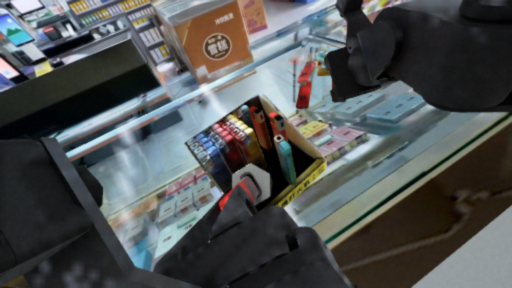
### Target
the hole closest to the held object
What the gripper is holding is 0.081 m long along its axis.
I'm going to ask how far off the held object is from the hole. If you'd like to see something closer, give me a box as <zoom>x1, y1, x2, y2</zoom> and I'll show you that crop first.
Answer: <zoom>220, 120, 320, 220</zoom>
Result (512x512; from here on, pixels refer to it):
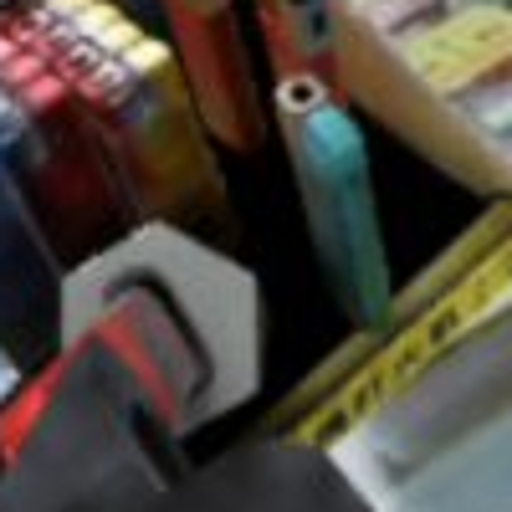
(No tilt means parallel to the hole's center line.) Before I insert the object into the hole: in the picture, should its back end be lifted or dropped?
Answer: Lifted
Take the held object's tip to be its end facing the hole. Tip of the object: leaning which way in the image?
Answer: Right
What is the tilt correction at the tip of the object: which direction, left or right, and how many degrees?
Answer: Left, 4.5°
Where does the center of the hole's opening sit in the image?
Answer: [158, 334]
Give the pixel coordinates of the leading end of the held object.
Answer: [156, 336]
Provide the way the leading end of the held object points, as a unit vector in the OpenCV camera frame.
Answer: [0.14, -0.04, 0.99]
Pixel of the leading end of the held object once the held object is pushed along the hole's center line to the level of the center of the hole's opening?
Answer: [158, 335]
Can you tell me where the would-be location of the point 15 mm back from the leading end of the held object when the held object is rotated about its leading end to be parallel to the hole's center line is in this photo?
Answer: [149, 341]
